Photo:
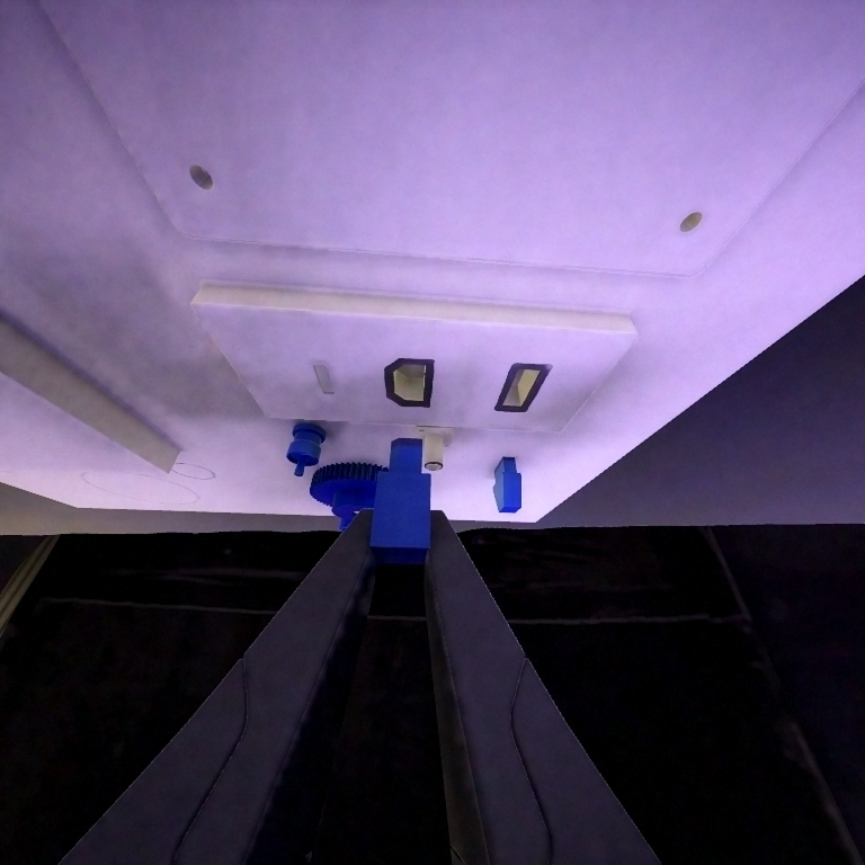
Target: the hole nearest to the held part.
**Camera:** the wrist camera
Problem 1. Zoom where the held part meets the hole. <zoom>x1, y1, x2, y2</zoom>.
<zoom>250, 300, 540, 590</zoom>
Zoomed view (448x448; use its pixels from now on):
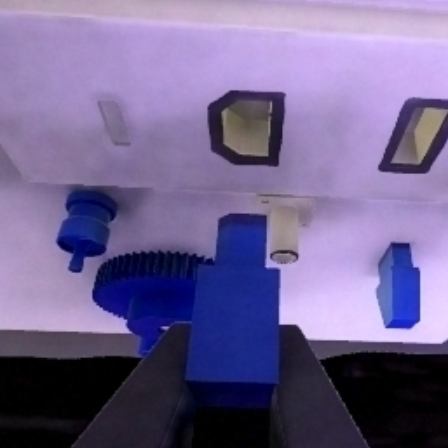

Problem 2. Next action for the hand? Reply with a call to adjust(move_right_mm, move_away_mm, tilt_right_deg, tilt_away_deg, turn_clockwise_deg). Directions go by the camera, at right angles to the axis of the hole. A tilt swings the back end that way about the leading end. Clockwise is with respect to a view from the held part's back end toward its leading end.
adjust(-0.6, 2.0, 0, 0, 0)

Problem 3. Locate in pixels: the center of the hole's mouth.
[246, 131]

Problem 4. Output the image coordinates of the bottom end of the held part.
[242, 236]

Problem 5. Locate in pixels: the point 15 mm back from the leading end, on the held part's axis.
[237, 319]

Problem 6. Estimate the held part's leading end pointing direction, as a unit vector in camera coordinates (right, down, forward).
[0.01, -0.85, 0.53]

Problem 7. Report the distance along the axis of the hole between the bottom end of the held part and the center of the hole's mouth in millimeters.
26 mm

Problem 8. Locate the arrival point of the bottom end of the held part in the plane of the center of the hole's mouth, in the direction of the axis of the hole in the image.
[249, 125]

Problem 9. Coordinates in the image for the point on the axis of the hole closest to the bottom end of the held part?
[238, 241]
